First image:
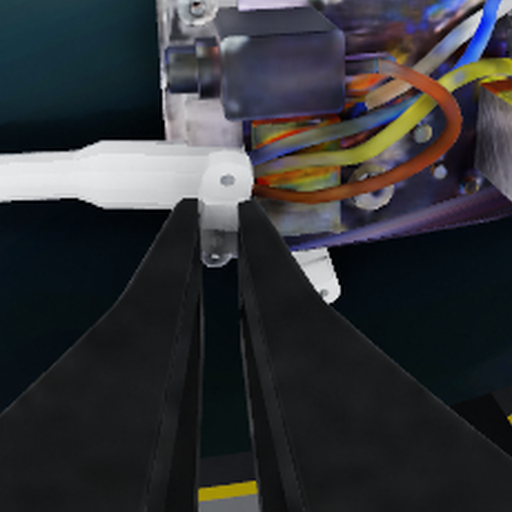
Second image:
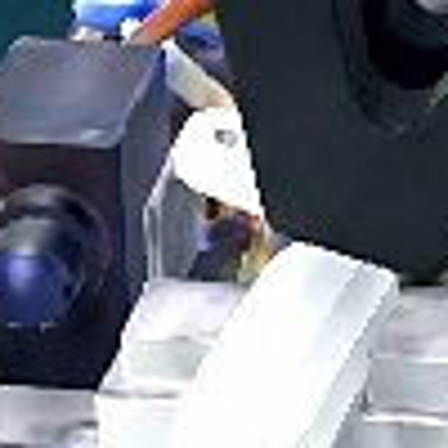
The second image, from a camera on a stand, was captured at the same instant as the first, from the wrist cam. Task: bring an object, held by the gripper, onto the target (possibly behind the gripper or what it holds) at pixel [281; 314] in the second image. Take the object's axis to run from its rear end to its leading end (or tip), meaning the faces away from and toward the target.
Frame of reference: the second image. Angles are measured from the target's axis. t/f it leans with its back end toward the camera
true

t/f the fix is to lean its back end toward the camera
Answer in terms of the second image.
false

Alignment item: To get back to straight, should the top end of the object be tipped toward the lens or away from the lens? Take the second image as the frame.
The top end should be tipped 8.5° away from the lens.

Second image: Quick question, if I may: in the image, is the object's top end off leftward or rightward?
It is off 14.6° rightward.

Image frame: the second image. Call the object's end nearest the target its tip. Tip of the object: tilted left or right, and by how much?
Left by 14.6°

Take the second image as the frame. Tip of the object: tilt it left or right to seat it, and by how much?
Right by 14.6°

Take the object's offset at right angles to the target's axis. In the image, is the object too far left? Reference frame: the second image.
No

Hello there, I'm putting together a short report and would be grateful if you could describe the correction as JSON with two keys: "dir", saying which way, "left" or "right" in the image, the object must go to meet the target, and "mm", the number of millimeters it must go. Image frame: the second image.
{"dir": "left", "mm": 1.8}

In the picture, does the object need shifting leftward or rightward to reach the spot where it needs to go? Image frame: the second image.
It needs shifting leftward.

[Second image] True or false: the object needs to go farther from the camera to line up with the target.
False

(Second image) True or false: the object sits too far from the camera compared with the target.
True
